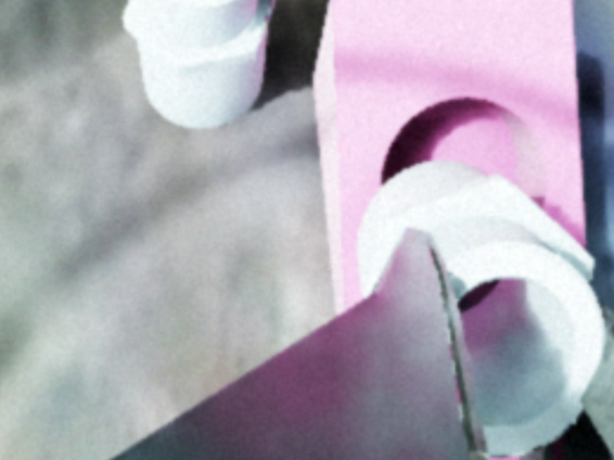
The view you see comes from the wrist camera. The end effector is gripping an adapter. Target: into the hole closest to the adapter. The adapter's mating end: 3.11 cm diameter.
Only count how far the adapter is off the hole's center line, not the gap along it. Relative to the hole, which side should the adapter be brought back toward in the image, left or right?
Right

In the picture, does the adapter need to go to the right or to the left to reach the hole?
It needs to go to the right.

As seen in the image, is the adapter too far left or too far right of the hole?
Too far left

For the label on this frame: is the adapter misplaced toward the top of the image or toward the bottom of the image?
Bottom

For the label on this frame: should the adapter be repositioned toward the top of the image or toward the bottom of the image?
Top

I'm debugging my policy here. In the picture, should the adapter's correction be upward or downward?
Upward
